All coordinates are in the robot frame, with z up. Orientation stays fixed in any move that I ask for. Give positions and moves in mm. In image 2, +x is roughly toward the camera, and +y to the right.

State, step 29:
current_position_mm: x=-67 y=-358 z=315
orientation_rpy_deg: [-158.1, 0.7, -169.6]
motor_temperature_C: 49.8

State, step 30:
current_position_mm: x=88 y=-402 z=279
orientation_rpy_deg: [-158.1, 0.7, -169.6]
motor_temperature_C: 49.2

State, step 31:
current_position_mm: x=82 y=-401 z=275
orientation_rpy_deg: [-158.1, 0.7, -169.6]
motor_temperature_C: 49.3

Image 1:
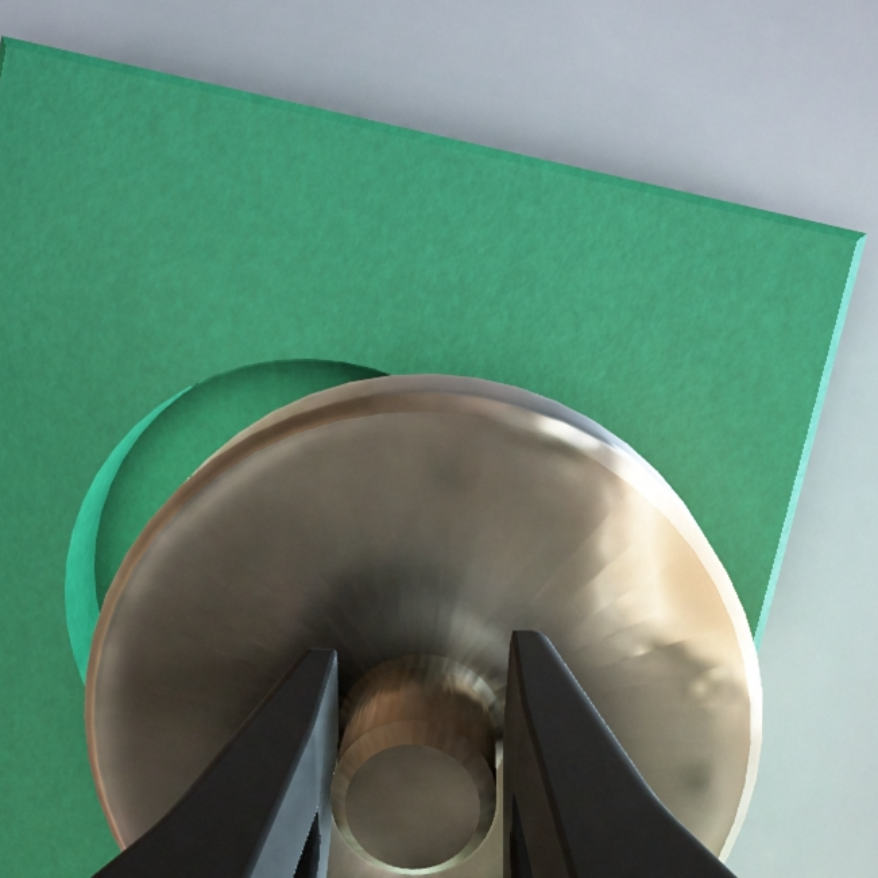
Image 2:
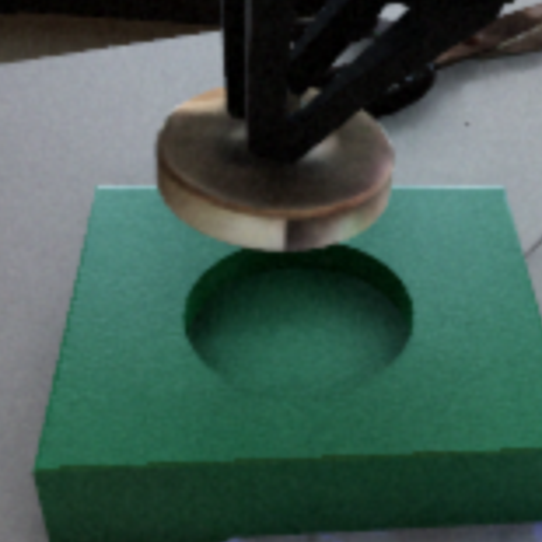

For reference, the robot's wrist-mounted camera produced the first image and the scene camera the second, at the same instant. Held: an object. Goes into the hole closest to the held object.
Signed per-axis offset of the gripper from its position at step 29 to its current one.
x=149 y=-43 z=-40

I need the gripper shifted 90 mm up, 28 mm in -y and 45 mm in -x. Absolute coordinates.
x=37 y=-429 z=365
